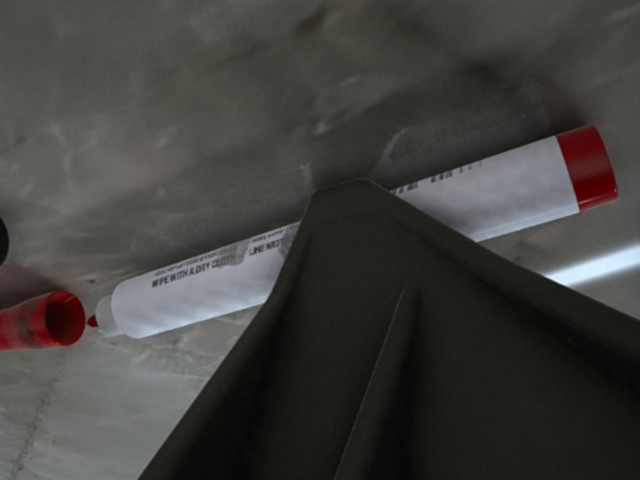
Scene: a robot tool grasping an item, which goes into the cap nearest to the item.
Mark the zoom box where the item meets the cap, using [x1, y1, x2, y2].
[20, 240, 220, 440]
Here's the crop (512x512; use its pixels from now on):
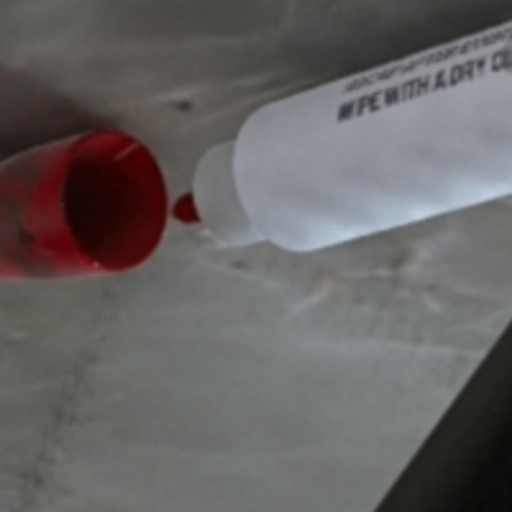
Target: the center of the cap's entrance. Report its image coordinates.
(116, 199)
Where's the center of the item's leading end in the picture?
(172, 213)
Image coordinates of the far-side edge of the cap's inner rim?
(164, 189)
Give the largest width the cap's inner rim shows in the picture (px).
131 px
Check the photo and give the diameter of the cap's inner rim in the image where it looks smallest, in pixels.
101 px
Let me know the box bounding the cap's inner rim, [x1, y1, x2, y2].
[62, 135, 165, 264]
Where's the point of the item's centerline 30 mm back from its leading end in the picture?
(420, 136)
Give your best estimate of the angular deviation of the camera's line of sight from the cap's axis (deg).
45°
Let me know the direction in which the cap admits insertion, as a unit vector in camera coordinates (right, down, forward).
[-0.92, 0.21, 0.33]
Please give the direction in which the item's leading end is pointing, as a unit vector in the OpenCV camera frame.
[-0.88, 0.28, 0.39]
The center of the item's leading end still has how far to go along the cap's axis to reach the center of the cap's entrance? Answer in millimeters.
6.9 mm
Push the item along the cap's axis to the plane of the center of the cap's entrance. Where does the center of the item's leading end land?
(116, 225)
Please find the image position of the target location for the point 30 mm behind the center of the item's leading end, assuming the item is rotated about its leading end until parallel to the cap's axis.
(439, 158)
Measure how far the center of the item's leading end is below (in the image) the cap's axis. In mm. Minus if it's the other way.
2.5
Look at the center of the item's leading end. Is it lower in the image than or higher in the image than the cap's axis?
lower
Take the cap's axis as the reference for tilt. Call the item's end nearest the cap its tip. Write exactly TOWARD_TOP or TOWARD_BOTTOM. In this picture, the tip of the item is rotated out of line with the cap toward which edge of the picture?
TOWARD_BOTTOM
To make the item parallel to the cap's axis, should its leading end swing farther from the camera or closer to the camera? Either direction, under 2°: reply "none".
closer
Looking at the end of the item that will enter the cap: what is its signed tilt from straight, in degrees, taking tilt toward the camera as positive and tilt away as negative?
-4°
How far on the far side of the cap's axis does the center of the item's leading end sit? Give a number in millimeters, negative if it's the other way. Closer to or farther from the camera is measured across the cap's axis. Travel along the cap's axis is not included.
-0.5
